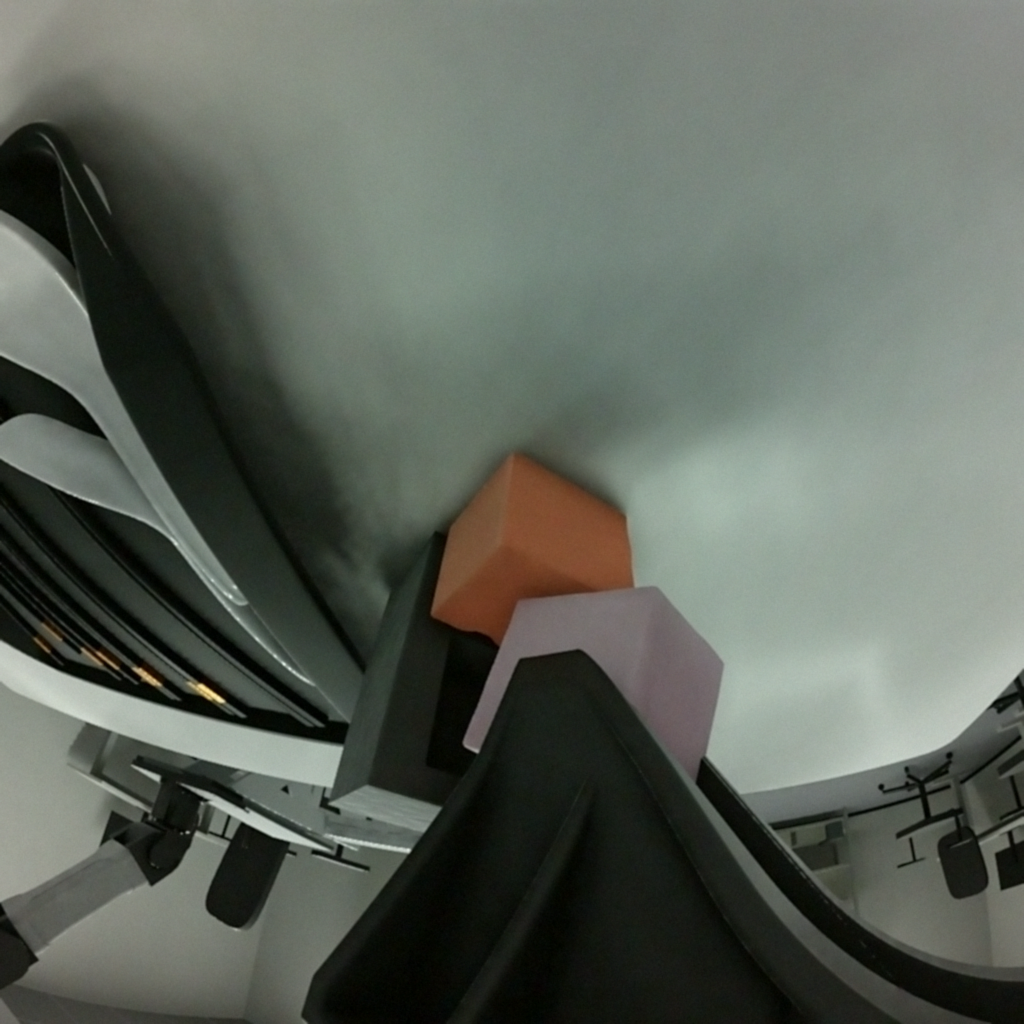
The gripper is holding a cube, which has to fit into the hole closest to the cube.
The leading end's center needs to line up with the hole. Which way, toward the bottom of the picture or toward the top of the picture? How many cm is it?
Up, 0.05 cm

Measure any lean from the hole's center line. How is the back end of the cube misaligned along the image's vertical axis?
Tilted down

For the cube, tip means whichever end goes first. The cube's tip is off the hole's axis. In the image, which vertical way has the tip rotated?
Up

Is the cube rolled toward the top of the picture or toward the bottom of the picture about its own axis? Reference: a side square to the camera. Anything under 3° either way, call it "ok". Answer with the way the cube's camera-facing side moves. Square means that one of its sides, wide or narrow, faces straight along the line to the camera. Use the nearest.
Up

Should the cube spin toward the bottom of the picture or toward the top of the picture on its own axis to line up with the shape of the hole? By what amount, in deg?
Down, 3°

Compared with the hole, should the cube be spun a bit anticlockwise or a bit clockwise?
anticlockwise

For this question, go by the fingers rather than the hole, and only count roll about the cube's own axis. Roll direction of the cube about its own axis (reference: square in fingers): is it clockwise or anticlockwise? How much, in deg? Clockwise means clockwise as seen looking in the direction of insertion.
0°

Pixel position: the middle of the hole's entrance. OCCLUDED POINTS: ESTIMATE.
(506, 718)

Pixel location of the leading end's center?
(541, 701)

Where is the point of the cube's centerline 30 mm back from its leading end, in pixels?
(659, 709)

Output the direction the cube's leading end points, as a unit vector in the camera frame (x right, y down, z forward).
[-0.69, 0.18, 0.70]

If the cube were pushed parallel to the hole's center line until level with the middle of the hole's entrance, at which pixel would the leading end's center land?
(507, 720)
